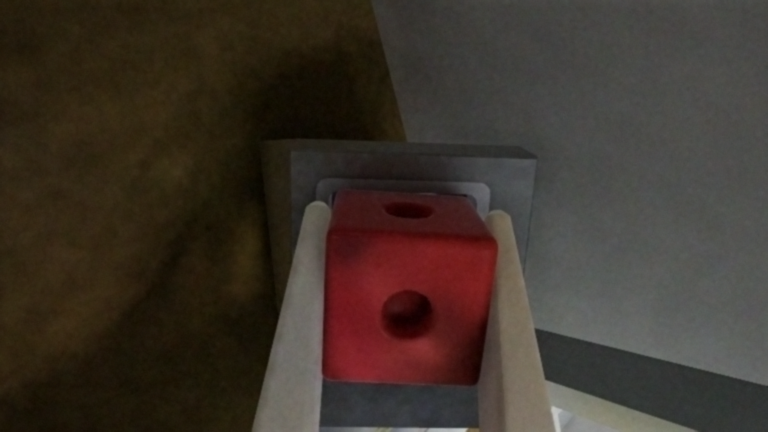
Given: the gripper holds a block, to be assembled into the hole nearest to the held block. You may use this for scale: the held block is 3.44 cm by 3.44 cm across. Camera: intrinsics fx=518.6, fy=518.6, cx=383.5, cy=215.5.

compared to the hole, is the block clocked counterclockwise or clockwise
clockwise

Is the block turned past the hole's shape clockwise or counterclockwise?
clockwise

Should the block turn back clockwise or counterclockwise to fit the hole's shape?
counterclockwise

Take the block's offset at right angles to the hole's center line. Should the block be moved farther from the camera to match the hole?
Yes
